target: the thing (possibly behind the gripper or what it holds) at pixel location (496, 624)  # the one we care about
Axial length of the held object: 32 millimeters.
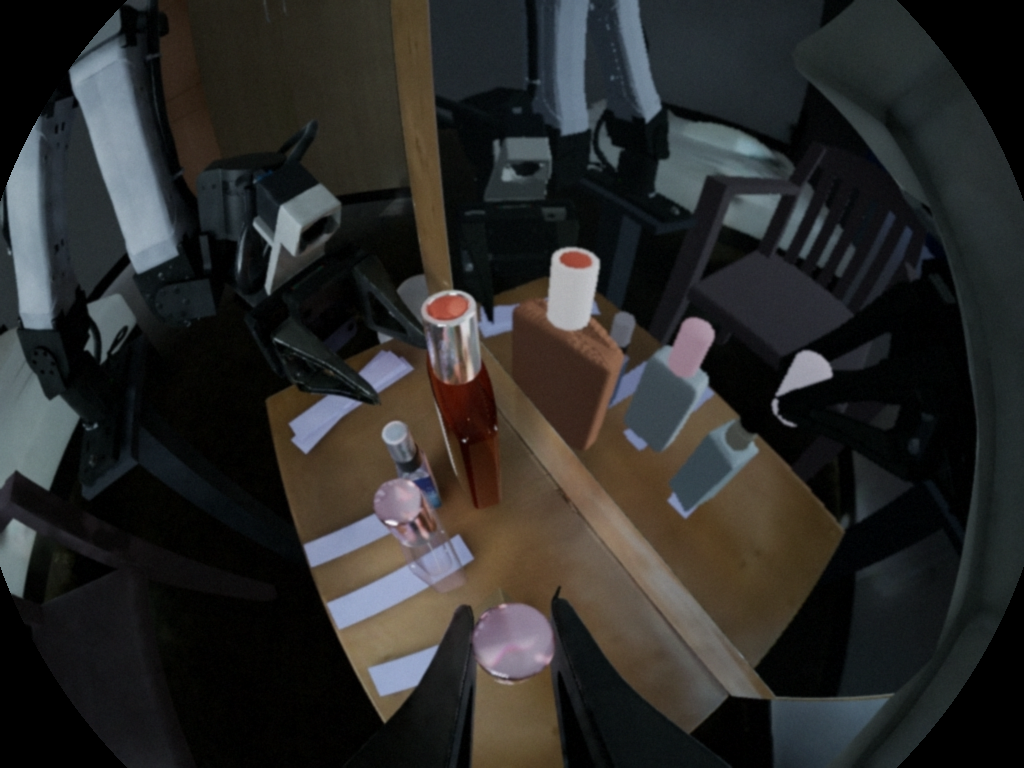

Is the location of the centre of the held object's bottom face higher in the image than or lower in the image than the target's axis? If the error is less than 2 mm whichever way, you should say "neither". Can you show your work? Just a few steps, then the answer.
Leading end at (511, 654), target at (496, 624)
Gap along the axis ≈ 13.7 mm
Pushed straight on, it lands at (511, 652)
Its miss has a component of 28.0 px down in the image
Scale that way ≈ 2.83 px/mm
Offset = 28.0 / 2.83 = 9.9 mm
=> lower
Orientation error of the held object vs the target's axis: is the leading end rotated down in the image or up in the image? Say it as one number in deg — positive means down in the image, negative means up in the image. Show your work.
Leading end at (511, 654)
30 mm back along its center line: (513, 640)
If it were straight, that would be at (512, 660)
The difference has a component of 19.8 px up in the image
At about 4.22 px/mm, that's 19.8 / 4.22 = 4.7 mm
Its rear end leans asin(4.7 / 30) = 9° that way, so its leading end points down in the image
=> 9
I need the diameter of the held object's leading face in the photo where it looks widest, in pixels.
65 px
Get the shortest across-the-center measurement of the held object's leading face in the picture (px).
59 px
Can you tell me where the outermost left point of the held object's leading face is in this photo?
(478, 653)
